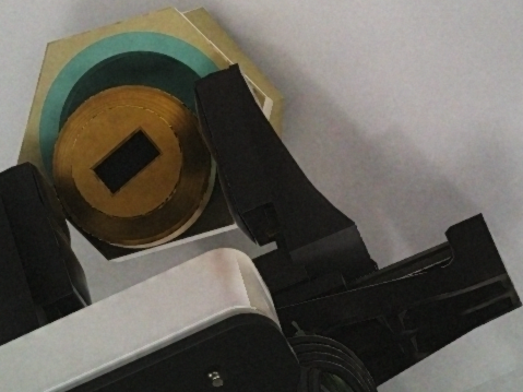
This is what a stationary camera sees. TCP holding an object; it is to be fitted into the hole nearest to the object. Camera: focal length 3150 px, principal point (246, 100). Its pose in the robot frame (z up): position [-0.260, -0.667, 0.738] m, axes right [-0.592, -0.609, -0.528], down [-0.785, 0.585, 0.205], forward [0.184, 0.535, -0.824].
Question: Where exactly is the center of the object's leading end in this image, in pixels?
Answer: (136, 168)

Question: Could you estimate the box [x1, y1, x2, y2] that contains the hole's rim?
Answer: [58, 50, 221, 215]

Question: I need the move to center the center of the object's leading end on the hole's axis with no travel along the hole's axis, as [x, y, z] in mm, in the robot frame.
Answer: [7.4, -5.7, -2.8]

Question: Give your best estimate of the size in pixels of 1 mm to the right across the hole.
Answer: 3.7

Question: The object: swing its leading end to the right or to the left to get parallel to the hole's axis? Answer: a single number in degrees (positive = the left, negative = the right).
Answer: 2

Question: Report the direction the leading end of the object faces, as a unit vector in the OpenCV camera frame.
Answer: [0.13, 0.13, 0.98]

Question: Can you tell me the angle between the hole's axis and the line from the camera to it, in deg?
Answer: 8 degrees

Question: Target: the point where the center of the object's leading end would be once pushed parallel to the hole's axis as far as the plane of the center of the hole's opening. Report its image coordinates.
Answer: (138, 169)

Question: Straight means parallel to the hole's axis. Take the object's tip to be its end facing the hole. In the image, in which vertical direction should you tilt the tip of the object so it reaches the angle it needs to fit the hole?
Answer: Up

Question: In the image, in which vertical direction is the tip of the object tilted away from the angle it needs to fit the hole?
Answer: Down

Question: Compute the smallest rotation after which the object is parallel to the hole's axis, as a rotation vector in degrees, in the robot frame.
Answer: [-1, -4, -2]

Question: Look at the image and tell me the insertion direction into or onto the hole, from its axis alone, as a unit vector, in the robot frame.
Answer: [0.07, 0.51, -0.86]

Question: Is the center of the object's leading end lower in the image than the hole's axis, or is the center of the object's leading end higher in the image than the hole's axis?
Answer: Lower

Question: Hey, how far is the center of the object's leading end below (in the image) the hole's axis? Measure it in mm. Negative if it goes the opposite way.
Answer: 10
